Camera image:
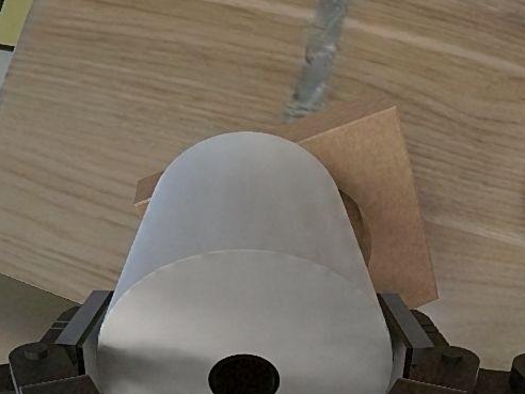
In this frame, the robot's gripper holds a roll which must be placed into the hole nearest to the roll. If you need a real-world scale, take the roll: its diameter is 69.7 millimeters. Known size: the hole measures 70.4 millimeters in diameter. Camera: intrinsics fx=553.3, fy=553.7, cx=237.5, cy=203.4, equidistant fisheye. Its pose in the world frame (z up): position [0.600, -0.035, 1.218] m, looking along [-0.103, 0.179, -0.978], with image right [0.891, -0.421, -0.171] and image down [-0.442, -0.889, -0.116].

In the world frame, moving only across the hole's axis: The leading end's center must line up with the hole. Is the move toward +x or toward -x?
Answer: +x
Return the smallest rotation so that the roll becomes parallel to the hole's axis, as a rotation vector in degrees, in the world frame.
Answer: [3, 5, 3]
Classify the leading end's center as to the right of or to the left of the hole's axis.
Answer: left
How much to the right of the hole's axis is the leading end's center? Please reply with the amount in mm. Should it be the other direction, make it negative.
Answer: -13.9
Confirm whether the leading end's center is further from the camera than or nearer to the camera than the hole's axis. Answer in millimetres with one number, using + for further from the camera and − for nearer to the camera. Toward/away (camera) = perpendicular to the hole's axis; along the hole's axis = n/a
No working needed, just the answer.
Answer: -35.6
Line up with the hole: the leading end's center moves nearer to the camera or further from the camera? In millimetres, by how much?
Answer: further, 35.6 mm
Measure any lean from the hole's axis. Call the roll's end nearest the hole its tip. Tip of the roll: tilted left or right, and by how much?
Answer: Right by 6°
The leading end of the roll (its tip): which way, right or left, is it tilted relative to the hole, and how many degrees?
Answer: Right, 6°
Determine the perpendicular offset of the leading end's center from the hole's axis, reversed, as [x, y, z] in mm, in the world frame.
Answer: [8.1, -30.8, -21.2]
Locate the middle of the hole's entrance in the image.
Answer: (293, 256)
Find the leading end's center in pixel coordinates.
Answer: (246, 225)
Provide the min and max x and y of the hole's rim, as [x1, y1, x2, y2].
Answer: [212, 180, 371, 321]
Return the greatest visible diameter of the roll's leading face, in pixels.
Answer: 194 px
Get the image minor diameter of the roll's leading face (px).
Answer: 174 px
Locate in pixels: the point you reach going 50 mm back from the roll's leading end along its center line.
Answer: (245, 306)
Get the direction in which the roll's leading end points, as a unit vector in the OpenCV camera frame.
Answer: [0.02, -0.41, 0.91]
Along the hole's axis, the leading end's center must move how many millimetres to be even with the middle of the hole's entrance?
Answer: 28.2 mm
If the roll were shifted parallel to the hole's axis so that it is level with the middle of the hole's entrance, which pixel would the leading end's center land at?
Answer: (238, 194)
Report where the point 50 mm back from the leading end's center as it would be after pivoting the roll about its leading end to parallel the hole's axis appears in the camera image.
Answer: (266, 305)
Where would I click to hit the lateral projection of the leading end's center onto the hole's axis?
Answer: (307, 291)
